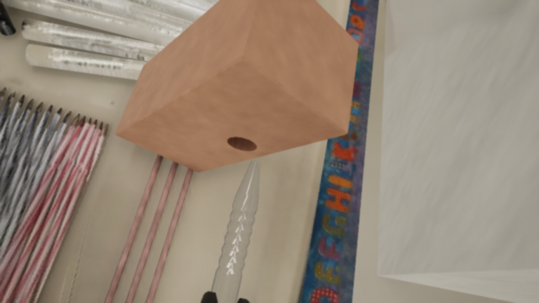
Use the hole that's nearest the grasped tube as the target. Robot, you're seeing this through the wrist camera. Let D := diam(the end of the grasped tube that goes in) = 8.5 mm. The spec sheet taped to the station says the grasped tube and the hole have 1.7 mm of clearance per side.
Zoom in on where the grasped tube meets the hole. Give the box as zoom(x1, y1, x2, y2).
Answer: zoom(190, 130, 310, 250)
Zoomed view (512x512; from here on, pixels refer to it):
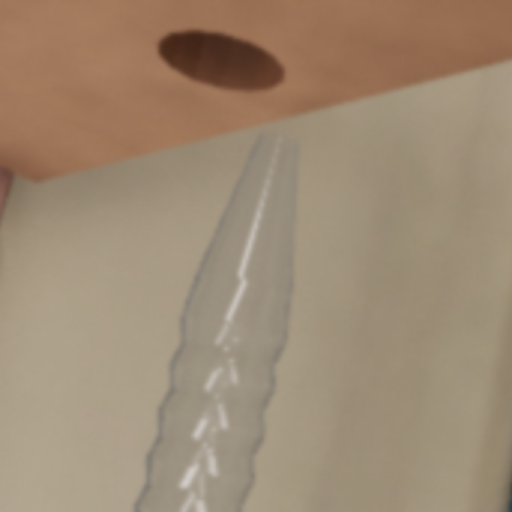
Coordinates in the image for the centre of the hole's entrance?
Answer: (221, 62)
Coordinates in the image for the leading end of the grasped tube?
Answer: (279, 139)
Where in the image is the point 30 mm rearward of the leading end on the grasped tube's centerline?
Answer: (200, 470)
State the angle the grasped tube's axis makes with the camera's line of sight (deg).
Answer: 74.0°
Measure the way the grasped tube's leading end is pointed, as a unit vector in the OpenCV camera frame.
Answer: [0.21, -0.93, 0.31]
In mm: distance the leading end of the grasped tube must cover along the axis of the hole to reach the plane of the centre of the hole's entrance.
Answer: 4.8 mm
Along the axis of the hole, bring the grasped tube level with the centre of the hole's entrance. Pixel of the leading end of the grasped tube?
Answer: (290, 91)
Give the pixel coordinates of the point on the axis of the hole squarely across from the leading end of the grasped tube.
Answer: (208, 109)
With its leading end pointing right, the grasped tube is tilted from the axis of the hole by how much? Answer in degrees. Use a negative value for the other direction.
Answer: 0.1
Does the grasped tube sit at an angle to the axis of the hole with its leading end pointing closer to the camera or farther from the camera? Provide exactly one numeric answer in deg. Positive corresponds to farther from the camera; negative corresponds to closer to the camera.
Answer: -5.5
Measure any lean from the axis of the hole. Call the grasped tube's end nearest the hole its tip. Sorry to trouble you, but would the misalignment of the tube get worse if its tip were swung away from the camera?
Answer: No
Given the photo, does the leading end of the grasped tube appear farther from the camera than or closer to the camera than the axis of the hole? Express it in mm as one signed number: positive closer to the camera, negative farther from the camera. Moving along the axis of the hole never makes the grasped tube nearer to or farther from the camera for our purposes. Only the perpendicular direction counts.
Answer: -2.9
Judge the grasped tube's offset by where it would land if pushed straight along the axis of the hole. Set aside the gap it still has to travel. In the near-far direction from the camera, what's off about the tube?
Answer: It's too far from the camera.
